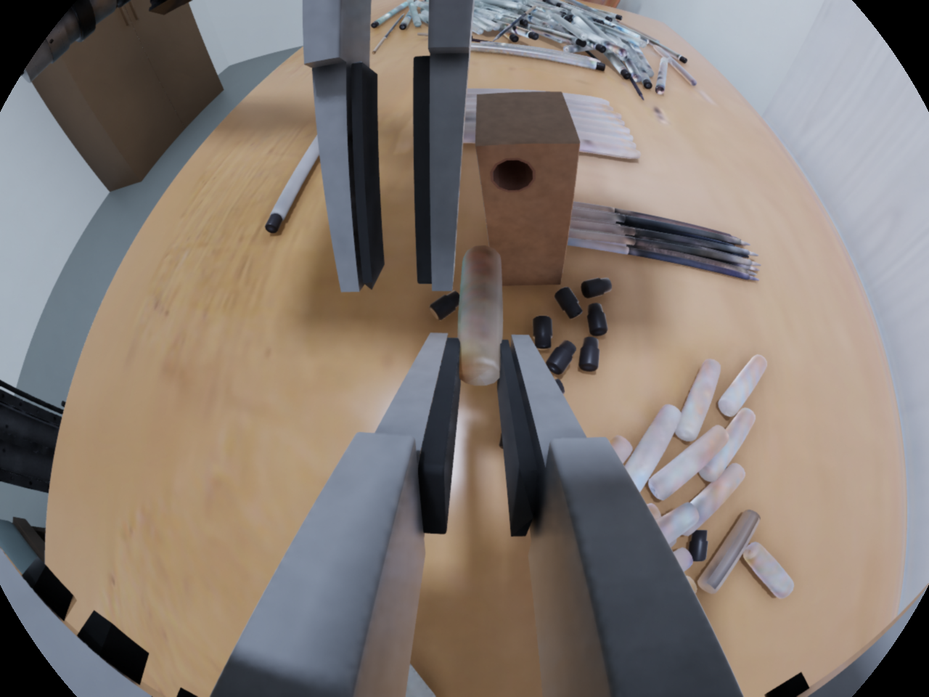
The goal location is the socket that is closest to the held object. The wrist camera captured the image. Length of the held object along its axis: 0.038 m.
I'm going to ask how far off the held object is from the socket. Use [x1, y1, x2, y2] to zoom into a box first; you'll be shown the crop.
[390, 90, 720, 420]
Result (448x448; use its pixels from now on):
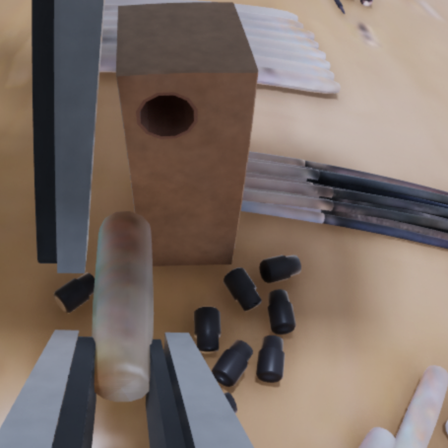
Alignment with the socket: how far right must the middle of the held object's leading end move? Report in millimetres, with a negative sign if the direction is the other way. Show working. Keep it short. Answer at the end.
Leading end at [125, 227], socket at [167, 116]
Gap along the axis ≈ 26.1 mm
Pushed straight in, it lands at [126, 142]
Its miss has a component of 41.6 px left
Scale that way ≈ 4.36 px/mm
Offset = 41.6 / 4.36 = 9.5 mm
So: 9.5
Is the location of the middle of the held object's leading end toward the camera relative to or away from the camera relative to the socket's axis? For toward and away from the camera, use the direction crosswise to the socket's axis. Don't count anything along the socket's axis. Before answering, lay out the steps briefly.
Leading end at [125, 227], socket at [167, 116]
Gap along the axis ≈ 26.1 mm
Pushed straight in, it lands at [126, 142]
Its miss has a component of 25.7 px away from the camera
Scale that way ≈ 3.22 px/mm
Offset = 25.7 / 3.22 = 8.0 mm
So: Away
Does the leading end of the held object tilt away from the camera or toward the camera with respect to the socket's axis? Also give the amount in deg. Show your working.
Leading end at [125, 227]
30 mm back along its center line: [122, 346]
If it were straight, that would be at [122, 364]
The difference has a component of 14.7 px toward the camera
At about 2.36 px/mm, that's 14.7 / 2.36 = 6.2 mm
Its back end leans asin(6.2 / 30) = 12° that way, so its leading end points away from the camera
So: Away, 12°
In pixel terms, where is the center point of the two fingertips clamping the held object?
[120, 370]
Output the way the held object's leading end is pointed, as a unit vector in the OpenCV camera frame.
[0.05, -0.81, 0.58]
